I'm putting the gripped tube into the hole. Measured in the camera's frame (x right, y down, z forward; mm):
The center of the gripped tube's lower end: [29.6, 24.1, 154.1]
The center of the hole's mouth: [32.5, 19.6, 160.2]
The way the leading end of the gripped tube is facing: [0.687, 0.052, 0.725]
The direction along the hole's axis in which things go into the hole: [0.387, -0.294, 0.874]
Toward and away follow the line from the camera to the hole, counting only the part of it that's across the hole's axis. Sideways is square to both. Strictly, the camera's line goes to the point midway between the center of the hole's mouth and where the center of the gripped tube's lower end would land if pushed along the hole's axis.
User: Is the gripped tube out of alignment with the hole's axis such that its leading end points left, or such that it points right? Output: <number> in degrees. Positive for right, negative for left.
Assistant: 27
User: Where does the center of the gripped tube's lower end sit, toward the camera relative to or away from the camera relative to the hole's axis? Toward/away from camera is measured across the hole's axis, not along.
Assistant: Away
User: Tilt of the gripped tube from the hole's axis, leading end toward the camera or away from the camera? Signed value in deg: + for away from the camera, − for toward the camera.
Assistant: 9
